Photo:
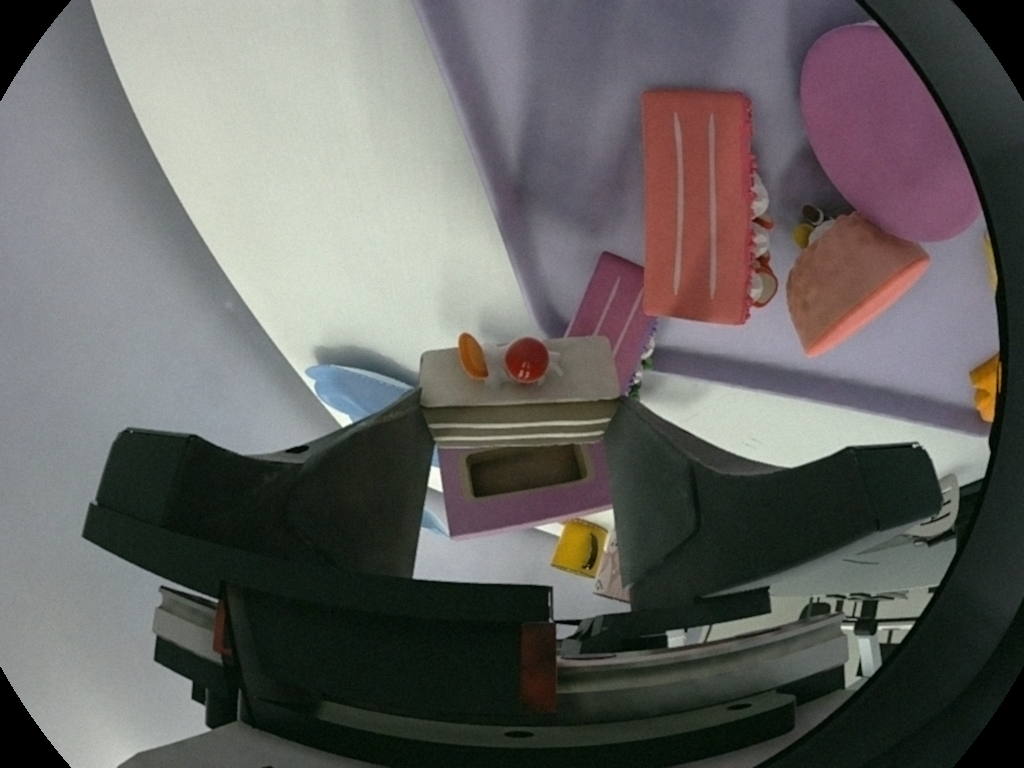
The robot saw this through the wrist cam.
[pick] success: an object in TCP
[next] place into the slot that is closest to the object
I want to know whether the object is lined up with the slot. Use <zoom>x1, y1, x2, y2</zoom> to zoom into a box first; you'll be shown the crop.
<zoom>410, 290, 680, 560</zoom>
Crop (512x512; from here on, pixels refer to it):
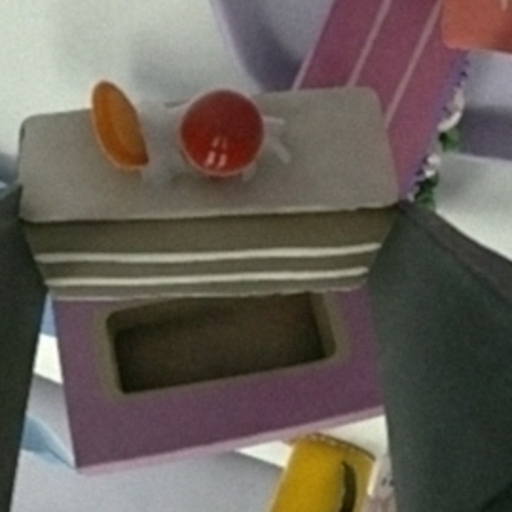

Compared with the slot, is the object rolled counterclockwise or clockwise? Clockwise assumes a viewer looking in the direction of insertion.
Clockwise

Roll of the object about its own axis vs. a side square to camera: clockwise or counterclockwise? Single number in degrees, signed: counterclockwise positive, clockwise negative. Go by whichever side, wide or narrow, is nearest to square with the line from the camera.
+6

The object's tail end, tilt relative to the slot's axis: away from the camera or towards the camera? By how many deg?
Away, 3°

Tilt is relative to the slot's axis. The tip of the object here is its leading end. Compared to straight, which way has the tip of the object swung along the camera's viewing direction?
Toward the camera

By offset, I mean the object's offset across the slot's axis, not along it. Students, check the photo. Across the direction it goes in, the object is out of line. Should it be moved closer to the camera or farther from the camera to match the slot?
Farther

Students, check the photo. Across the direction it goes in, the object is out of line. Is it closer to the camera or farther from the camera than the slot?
Closer

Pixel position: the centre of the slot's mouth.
(220, 334)

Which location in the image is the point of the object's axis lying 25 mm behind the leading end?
(204, 182)

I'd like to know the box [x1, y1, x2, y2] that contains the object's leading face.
[47, 182, 353, 301]

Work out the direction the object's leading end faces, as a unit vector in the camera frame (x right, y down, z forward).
[-0.01, 0.51, 0.86]

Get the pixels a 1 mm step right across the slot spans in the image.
3.3

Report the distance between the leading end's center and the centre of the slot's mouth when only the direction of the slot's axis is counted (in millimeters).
75.4 mm
